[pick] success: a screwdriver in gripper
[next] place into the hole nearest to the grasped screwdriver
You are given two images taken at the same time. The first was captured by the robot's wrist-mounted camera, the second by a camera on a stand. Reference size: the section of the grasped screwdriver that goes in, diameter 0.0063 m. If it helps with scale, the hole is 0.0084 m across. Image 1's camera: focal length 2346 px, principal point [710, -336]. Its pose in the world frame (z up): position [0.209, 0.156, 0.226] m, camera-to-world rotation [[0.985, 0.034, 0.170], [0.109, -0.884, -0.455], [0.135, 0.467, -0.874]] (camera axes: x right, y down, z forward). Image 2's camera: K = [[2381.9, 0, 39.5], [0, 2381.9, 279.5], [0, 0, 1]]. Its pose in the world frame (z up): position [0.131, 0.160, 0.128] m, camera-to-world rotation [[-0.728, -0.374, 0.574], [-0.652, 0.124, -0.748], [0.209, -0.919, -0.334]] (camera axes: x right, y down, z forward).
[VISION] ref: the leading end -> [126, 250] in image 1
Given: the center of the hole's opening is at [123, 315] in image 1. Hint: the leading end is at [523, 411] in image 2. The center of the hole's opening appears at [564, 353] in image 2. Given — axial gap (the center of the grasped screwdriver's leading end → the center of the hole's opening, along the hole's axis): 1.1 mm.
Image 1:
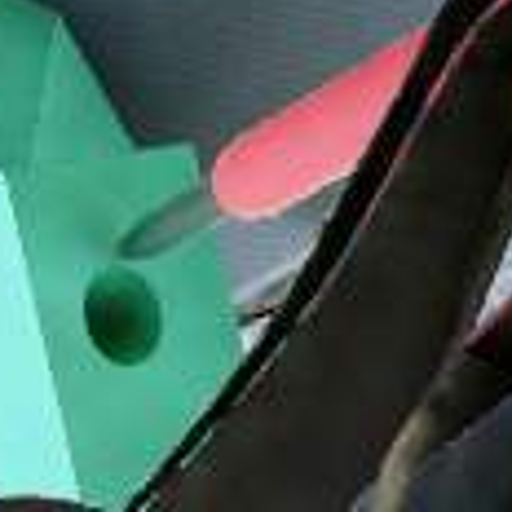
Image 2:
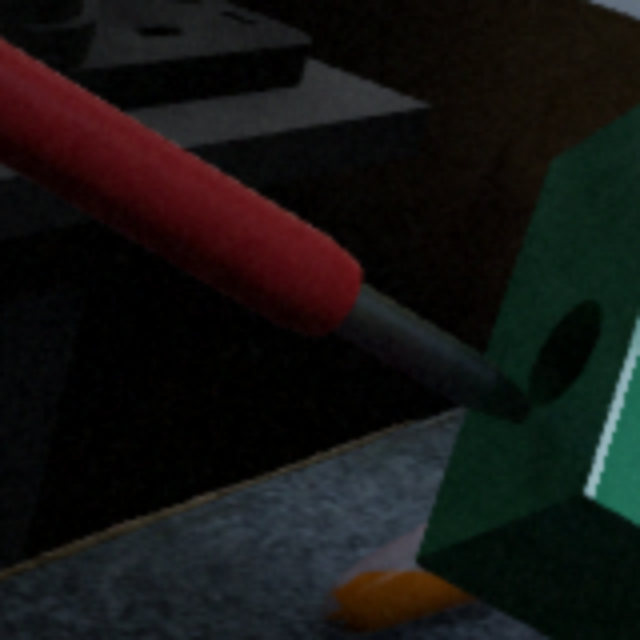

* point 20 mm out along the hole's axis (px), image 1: [299, 247]
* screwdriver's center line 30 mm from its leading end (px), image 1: [344, 124]
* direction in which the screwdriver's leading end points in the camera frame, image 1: [-0.69, 0.46, 0.56]
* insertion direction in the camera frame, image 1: [-0.80, 0.39, 0.45]
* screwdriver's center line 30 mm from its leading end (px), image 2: [170, 202]
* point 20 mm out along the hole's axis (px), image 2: [318, 213]
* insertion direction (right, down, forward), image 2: [0.86, 0.47, 0.18]
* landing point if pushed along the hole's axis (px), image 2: [537, 418]
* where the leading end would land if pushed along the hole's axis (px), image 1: [117, 254]
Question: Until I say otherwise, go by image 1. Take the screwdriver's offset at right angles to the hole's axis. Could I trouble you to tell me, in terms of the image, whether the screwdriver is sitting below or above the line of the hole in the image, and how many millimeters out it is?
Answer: Above, 5 mm
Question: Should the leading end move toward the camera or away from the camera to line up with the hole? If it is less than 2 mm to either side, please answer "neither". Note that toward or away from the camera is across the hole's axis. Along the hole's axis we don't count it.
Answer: neither
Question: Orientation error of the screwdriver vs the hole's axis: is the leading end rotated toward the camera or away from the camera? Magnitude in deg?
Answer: away, 9 deg
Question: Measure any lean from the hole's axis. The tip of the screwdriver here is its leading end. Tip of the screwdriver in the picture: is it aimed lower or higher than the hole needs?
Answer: lower
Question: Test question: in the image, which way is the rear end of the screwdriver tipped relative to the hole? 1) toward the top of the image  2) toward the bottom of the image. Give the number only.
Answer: 1
